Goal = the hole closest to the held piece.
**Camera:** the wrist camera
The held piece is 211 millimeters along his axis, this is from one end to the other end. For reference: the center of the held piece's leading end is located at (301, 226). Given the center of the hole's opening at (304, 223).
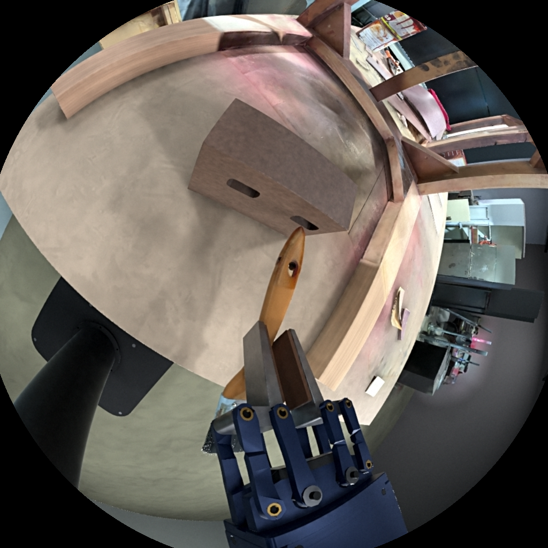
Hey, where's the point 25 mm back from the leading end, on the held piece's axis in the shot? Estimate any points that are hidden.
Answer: (291, 257)

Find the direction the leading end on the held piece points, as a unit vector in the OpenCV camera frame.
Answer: [0.32, -0.94, 0.10]

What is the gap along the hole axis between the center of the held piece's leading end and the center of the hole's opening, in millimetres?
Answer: 6

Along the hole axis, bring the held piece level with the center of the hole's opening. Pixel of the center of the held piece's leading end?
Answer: (303, 219)

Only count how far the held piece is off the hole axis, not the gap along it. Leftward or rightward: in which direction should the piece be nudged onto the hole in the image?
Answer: Rightward

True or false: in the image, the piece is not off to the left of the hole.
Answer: False

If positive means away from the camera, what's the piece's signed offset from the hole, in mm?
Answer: -7 mm

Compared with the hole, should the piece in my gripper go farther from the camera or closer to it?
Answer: It should go farther from the camera.
